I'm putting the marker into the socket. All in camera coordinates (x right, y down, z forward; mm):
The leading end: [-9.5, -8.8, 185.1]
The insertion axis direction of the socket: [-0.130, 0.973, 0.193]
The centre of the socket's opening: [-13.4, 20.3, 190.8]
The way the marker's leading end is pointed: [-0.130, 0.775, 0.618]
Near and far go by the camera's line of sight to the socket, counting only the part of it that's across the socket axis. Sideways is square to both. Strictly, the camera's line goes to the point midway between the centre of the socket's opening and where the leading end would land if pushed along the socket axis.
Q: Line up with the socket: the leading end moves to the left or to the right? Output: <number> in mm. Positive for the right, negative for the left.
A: 0.0
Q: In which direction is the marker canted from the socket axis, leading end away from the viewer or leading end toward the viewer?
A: away
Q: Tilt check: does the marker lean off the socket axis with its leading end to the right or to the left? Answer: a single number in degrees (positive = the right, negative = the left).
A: 0.0
